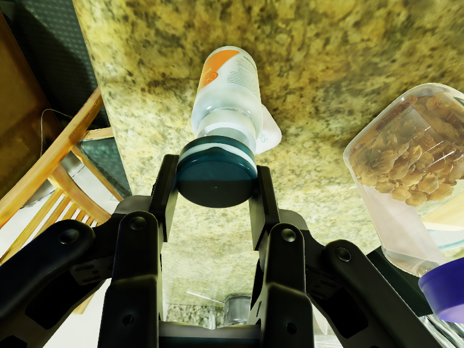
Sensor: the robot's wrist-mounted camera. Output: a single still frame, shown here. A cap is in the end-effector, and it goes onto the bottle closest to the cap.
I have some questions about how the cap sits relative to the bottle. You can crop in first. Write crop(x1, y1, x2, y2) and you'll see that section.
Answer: crop(110, 80, 280, 250)
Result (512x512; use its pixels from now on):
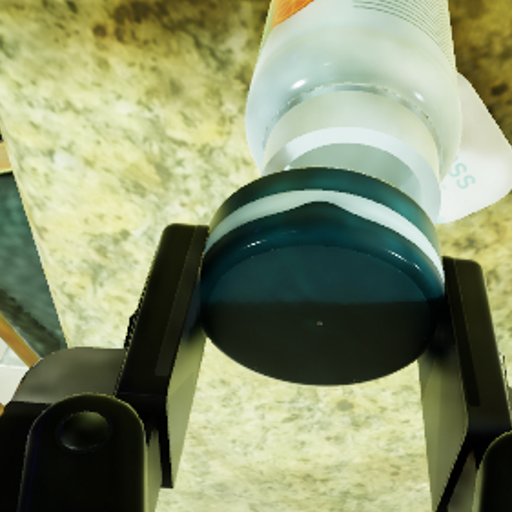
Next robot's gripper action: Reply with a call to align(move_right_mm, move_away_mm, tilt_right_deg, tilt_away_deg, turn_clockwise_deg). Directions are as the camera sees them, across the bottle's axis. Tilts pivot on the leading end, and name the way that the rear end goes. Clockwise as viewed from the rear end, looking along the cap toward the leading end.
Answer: align(3.9, 9.5, -1, 0, 0)
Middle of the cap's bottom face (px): (324, 257)
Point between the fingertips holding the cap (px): (322, 277)
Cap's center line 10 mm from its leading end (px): (321, 301)
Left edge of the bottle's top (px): (256, 195)
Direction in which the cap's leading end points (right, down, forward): [0.01, -0.75, 0.66]
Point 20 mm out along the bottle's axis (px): (344, 274)
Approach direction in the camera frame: [0.03, -0.75, 0.67]
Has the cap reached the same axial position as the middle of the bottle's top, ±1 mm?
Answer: No
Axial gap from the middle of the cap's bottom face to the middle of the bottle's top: 25.1 mm
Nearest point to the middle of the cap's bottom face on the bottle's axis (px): (342, 294)
